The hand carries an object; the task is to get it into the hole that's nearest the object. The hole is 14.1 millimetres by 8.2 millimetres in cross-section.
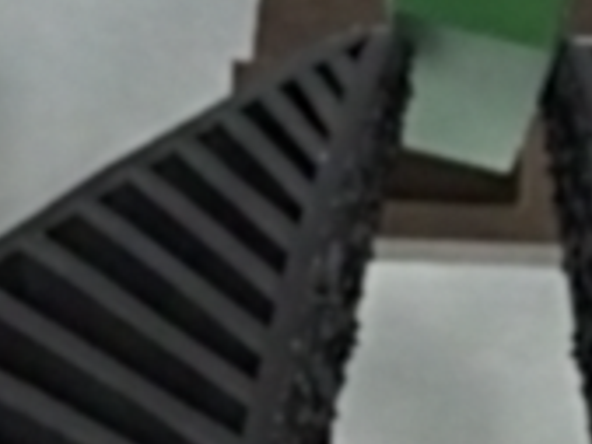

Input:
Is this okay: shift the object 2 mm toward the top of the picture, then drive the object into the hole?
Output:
No. Turn the object 12° anticlockwise, as seen from its rear end. Then make that move, and guide it straight in.

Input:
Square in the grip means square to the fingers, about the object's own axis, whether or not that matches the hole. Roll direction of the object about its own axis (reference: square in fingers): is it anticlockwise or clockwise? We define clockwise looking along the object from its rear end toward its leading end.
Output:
clockwise

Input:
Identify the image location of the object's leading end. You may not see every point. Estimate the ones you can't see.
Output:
[459, 143]

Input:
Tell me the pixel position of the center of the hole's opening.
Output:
[453, 164]

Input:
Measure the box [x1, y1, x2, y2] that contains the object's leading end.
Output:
[401, 115, 516, 171]

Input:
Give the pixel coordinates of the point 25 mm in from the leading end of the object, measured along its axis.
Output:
[467, 97]

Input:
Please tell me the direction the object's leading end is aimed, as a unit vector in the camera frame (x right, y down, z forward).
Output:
[-0.05, 0.22, 0.97]

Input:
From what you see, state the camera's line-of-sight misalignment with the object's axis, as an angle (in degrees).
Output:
8

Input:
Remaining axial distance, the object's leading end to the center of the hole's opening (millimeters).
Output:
Can't tell exactly from nearly end-on: probably 18 to 44 mm. A look from the side would help.

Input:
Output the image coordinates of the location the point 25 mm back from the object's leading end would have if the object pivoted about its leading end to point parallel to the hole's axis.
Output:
[467, 98]

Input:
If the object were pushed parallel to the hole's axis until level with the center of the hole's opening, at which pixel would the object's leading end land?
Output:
[451, 186]
